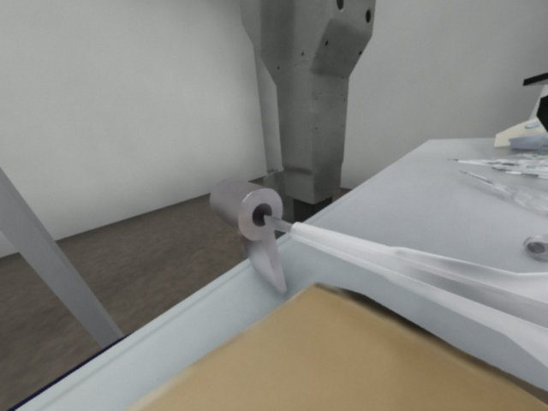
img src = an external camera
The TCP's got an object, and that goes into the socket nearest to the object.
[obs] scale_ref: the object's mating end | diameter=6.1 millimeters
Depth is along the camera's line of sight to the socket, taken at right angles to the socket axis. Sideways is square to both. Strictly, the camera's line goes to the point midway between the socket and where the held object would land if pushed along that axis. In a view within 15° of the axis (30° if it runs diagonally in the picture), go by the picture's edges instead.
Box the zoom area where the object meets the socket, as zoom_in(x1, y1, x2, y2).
zoom_in(200, 120, 370, 290)
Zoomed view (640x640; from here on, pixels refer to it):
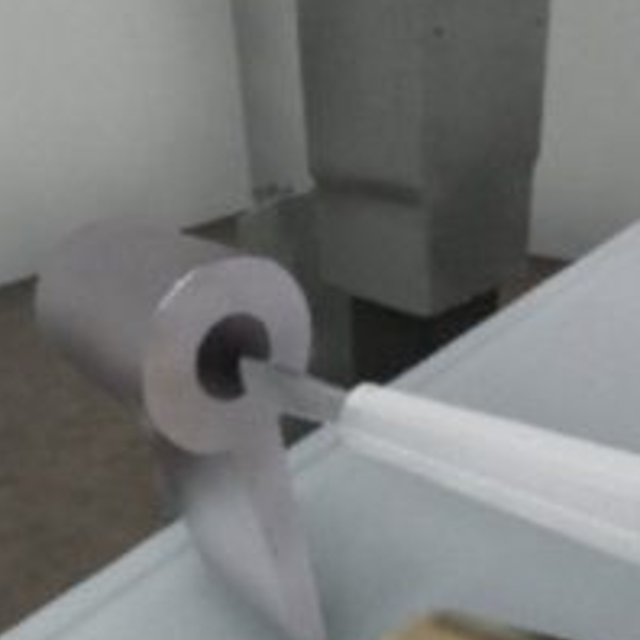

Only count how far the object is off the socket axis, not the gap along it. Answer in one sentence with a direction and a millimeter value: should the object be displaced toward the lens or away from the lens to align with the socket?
It should be displaced 9 mm away from the lens.

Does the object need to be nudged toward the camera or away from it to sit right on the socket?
Away from it

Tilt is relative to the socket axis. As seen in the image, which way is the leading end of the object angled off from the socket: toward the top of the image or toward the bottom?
bottom
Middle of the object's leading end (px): (245, 376)
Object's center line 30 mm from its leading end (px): (502, 462)
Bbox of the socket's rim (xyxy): [195, 312, 270, 401]
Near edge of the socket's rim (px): (202, 340)
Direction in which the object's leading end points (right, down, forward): [-0.65, -0.14, 0.75]
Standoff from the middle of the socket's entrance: 13 mm
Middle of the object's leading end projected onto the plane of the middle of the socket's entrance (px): (181, 342)
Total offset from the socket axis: 9 mm
